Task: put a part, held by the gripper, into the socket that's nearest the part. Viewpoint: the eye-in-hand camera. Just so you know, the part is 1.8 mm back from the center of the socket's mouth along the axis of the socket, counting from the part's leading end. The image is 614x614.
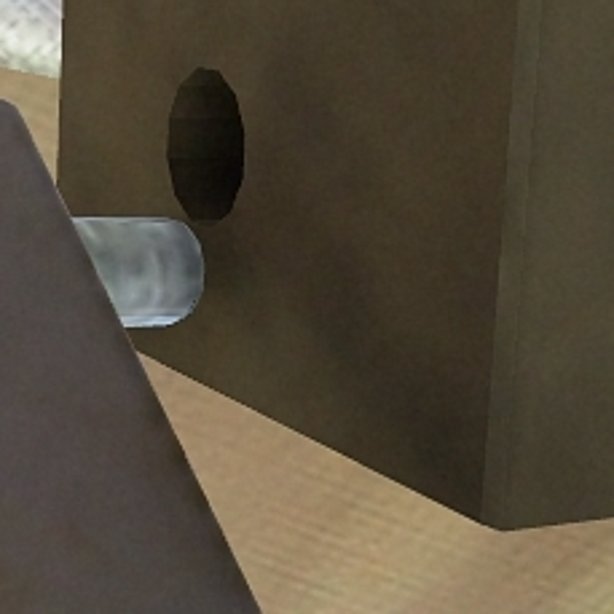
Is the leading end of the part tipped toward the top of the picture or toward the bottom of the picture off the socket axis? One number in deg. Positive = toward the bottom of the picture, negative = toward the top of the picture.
2
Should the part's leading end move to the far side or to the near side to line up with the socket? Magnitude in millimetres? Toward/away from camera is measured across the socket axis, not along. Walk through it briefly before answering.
Leading end at [176, 270], socket at [204, 147]
Gap along the axis ≈ 1.8 mm
Pushed straight in, it lands at [212, 268]
Its miss has a component of 3.5 px to the near side
Scale that way ≈ 10.93 px/mm
Offset = 3.5 / 10.93 = 0.3 mm
=> far side, 0.3 mm
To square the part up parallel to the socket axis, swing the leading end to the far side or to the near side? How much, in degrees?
near side, 10 degrees
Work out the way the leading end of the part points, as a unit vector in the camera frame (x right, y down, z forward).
[0.85, 0.00, 0.53]
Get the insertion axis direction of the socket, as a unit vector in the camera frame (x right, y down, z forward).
[0.93, -0.04, 0.37]
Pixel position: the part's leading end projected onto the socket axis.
[168, 148]
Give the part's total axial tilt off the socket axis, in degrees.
10 degrees
